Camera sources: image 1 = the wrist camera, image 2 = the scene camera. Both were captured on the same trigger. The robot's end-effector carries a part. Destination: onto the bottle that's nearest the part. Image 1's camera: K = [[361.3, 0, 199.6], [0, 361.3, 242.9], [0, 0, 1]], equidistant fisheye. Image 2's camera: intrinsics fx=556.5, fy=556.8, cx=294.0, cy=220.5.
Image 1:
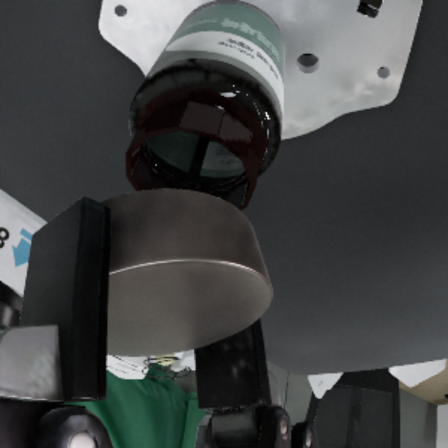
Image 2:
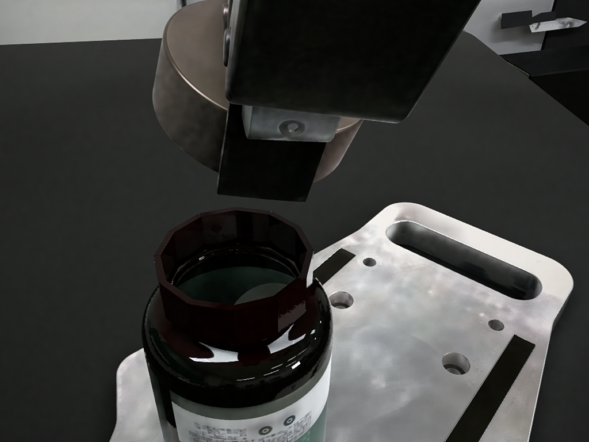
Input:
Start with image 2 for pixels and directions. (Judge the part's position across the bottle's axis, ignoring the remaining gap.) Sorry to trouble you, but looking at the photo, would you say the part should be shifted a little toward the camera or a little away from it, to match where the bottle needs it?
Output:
toward

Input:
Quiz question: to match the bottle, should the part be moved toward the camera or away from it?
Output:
Toward it

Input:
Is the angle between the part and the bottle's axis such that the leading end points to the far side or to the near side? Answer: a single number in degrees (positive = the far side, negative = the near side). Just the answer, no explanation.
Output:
13.1

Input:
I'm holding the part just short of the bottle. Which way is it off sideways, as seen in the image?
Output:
Right.

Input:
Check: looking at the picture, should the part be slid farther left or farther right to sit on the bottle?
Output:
Farther left

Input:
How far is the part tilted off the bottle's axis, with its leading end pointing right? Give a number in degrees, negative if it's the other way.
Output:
-17.3

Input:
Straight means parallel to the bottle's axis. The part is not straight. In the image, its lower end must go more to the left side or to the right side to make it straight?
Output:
right
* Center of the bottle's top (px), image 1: [188, 180]
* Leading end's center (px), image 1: [154, 259]
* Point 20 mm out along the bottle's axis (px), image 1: [174, 224]
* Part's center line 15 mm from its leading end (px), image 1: [161, 310]
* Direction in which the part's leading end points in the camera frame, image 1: [-0.18, -0.81, 0.56]
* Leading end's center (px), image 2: [253, 114]
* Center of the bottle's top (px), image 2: [234, 252]
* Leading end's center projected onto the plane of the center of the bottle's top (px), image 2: [257, 232]
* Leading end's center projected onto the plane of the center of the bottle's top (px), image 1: [188, 155]

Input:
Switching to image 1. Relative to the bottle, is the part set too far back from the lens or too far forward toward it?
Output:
Too far forward toward the lens, 11.7 mm.
